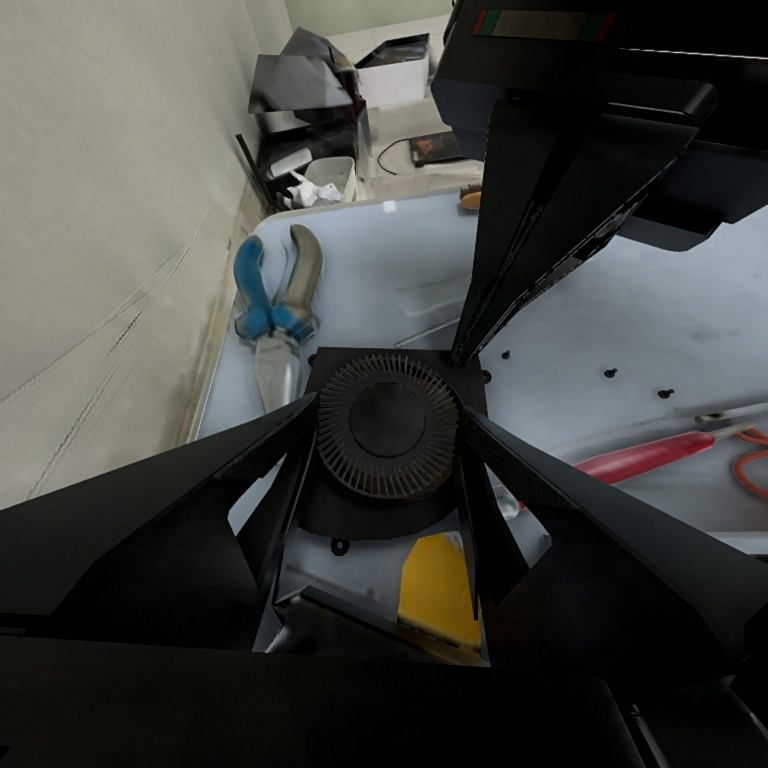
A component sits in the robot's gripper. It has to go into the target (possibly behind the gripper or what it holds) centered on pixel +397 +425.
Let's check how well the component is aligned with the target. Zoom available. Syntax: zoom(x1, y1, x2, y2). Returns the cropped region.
zoom(270, 310, 570, 610)
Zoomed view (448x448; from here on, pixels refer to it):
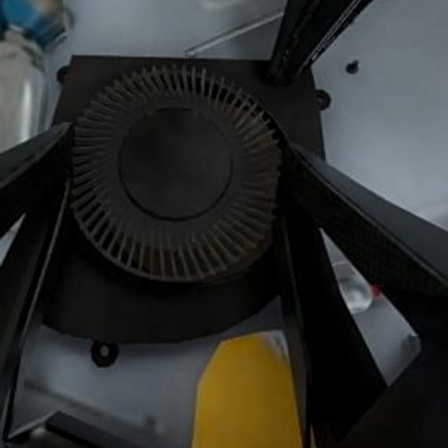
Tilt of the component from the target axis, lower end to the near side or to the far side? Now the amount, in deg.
far side, 4°
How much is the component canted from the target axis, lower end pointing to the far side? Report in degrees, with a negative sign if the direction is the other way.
4
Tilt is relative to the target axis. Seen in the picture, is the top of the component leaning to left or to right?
right
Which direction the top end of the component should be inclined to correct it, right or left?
It should be inclined to the left.
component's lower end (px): (174, 165)
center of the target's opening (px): (191, 172)
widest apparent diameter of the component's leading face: 214 px
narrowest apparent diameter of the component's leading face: 208 px
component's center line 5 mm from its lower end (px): (175, 160)
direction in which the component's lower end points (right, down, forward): [-0.05, 0.38, 0.92]
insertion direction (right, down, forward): [0.11, 0.42, 0.90]
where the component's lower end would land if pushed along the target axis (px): (177, 173)
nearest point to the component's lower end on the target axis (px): (189, 164)
